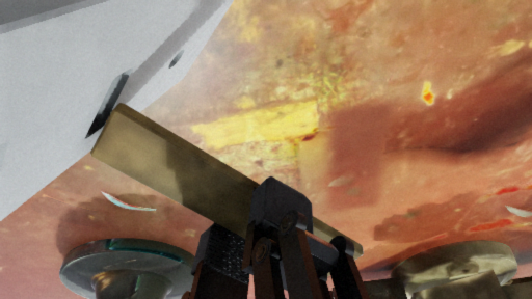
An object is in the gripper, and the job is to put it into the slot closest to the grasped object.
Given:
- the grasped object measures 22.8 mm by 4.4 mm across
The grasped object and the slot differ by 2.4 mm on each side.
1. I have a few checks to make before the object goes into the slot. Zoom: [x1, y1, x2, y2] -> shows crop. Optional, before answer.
[40, 0, 310, 270]
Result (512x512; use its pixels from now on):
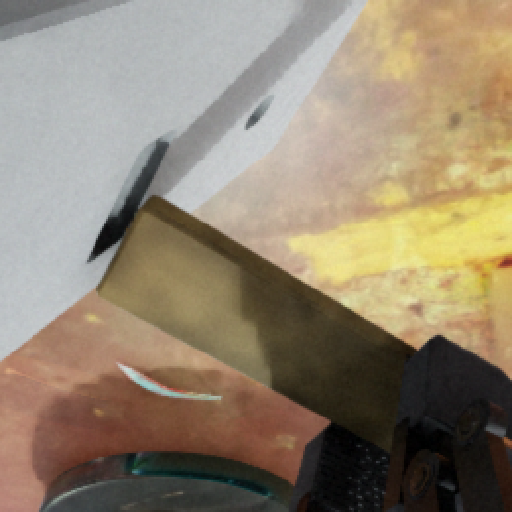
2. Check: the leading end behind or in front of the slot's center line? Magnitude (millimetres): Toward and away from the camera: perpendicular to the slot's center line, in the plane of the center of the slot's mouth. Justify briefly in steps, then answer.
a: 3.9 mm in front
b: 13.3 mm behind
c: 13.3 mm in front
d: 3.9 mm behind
Leading end at [121, 244], slot at [130, 199]
Gap along the axis ≈ 2.7 mm
Pushed straight in, it lands at [107, 233]
Its miss has a component of 6.6 px away from the viewer
Scale that way ≈ 1.7 px/mm
Offset = 6.6 / 1.7 = 3.9 mm
Answer: d
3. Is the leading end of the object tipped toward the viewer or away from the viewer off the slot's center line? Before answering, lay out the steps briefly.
If it were straight, the object would be seen about 77° from end-on
It's seen about 85° from end-on
Its back end leans 85 - 77 = 8° away from the viewer, so its leading end points toward the viewer
Answer: toward
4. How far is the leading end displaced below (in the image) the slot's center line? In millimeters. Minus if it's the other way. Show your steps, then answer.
Leading end at [121, 244], slot at [130, 199]
Gap along the axis ≈ 2.7 mm
Pushed straight in, it lands at [107, 233]
Its miss has a component of 41.7 px toward the bottom of the picture
Scale that way ≈ 6.59 px/mm
Offset = 41.7 / 6.59 = 6.3 mm
Answer: +6.3
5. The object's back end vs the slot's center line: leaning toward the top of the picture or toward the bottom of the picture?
up
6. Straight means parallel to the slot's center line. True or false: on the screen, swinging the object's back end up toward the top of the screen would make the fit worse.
True
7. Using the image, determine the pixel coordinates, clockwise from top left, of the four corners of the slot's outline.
[141, 148], [180, 124], [121, 239], [83, 267]
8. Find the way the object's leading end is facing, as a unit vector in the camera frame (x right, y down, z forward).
[-0.81, -0.51, -0.30]
